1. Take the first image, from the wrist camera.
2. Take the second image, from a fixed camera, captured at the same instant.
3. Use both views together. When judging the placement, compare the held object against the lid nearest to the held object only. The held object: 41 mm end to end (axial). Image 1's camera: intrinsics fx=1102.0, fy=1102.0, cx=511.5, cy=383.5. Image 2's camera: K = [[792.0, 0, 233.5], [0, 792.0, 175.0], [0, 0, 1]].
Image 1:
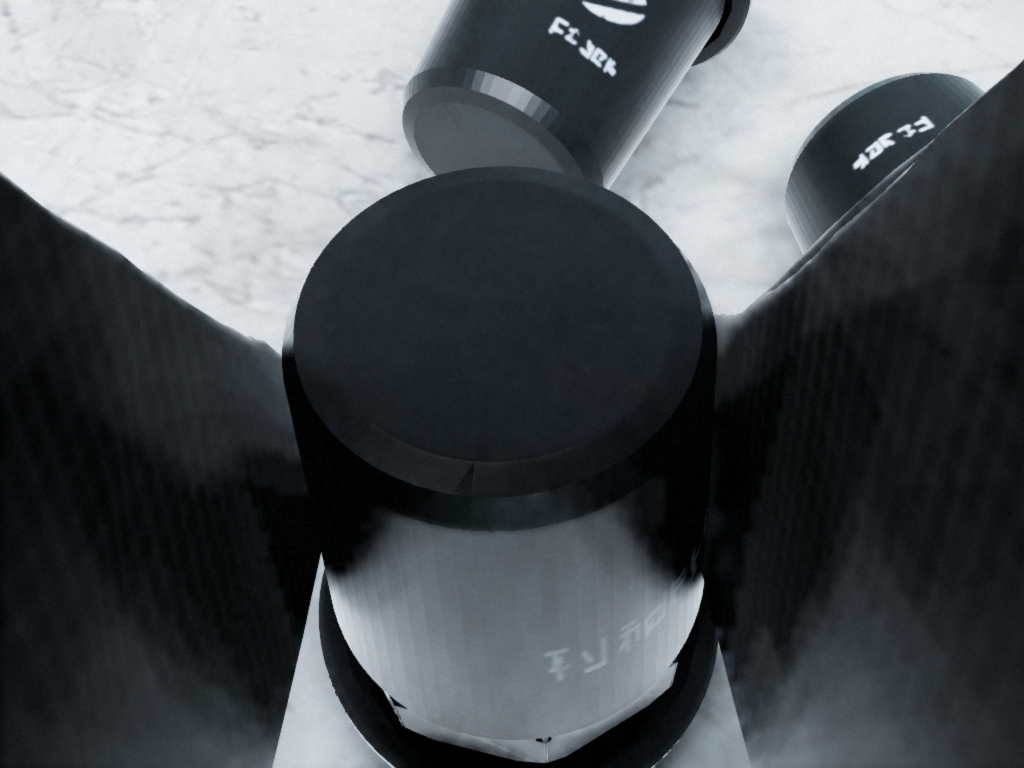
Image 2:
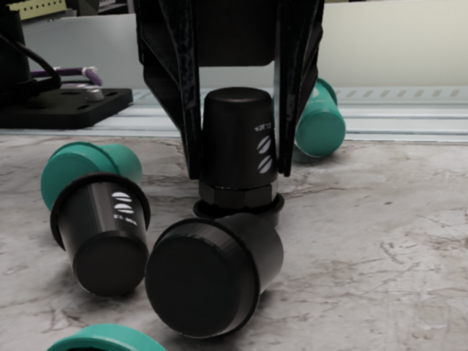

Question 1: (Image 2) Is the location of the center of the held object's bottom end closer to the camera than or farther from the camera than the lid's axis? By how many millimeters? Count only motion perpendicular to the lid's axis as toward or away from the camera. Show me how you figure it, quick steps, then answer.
Image 2: bottom at (238, 195), lid at (238, 202)
Image 1: bottom at (518, 587), lid at (521, 599)
Let g be the gap along the axis, d the offset away from image 2's camera, and s the offset to the right in image 2
s ≈ 0.4 mm
In image 2 it looks 3.0 mm out along the axis: 0.94 g + 0.35 d = 3.0
In image 1 it looks 1.0 mm out along the axis: 0.37 g - 0.91 d - 0.17 s = 1.0
Solving: g = 3.2 mm, d = 0.1 mm
Answer: 0.1 mm farther
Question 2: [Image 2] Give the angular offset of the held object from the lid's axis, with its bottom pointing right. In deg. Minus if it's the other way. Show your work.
Bottom at (238, 195)
30 mm back along its center line: (238, 121)
If it were straight, that would be at (230, 121)
The difference has a component of 7.5 px right
At about 2.63 px/mm, that's 7.5 / 2.63 = 2.9 mm
Its rear end leans asin(2.9 / 30) = 6° that way, so its bottom points left
Answer: -6
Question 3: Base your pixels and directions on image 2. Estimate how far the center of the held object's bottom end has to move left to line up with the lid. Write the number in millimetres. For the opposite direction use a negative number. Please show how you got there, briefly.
Bottom at (238, 195), lid at (238, 202)
Gap along the axis ≈ 3.2 mm
Pushed straight in, it lands at (239, 202)
Its miss has a component of 1.0 px right
Scale that way ≈ 2.54 px/mm
Offset = 1.0 / 2.54 = 0.4 mm
Answer: 0.4
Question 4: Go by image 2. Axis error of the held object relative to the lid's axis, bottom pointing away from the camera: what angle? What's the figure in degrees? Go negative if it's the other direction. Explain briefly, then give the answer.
If it were straight, the held object would be seen about 70° from end-on
It's seen about 69° from end-on
Its rear end leans 70 - 69 = 1° closer to the camera, so its bottom points farther from the camera
Answer: 1
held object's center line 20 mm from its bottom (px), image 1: (510, 481)
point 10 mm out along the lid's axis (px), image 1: (528, 555)
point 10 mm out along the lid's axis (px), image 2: (235, 178)
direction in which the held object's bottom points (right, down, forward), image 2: [0.01, 0.94, 0.33]
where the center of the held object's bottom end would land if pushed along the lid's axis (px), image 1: (516, 601)
